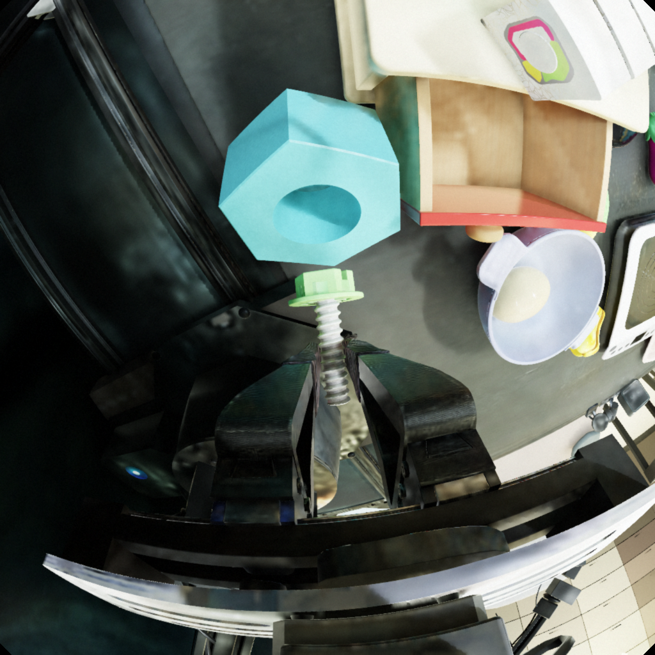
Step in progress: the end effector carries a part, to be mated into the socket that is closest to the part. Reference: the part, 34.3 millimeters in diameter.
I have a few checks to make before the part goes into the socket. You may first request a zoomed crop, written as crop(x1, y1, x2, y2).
crop(120, 110, 510, 500)
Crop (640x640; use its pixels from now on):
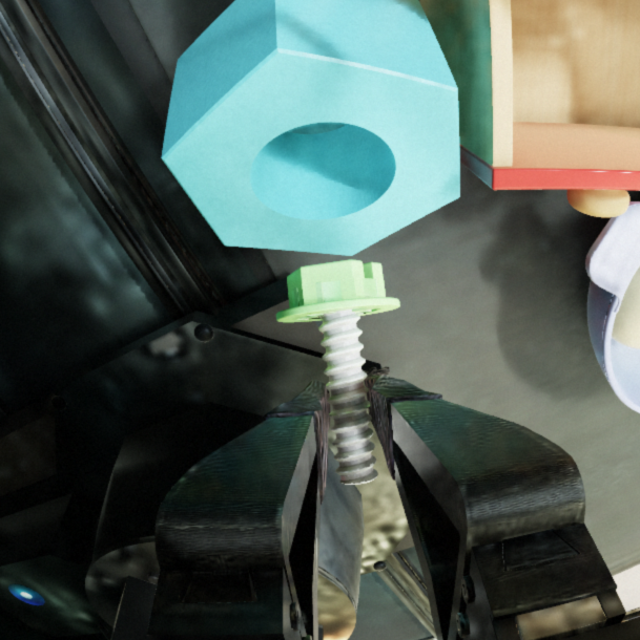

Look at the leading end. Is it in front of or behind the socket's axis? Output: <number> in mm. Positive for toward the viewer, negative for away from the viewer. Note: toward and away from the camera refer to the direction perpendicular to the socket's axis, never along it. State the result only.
-24

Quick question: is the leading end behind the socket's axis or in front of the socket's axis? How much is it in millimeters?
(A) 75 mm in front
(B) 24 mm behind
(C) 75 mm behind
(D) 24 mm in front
B

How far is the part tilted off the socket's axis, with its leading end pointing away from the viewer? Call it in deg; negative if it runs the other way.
-22

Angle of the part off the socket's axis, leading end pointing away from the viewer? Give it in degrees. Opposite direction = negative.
-22

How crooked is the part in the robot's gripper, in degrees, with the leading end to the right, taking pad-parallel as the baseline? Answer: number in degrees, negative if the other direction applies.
-1

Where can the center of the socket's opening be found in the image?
[323, 175]

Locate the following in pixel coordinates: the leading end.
[333, 269]

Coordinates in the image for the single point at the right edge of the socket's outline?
[395, 168]

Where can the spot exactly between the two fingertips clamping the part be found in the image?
[346, 386]

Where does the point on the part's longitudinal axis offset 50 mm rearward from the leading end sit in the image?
[353, 446]

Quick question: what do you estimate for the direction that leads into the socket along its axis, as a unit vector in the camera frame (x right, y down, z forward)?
[-0.11, -0.92, 0.37]

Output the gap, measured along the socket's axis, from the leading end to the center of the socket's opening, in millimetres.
14 mm

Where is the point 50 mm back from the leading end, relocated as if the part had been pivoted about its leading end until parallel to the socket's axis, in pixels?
[354, 446]

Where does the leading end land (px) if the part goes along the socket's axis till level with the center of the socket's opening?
[328, 229]
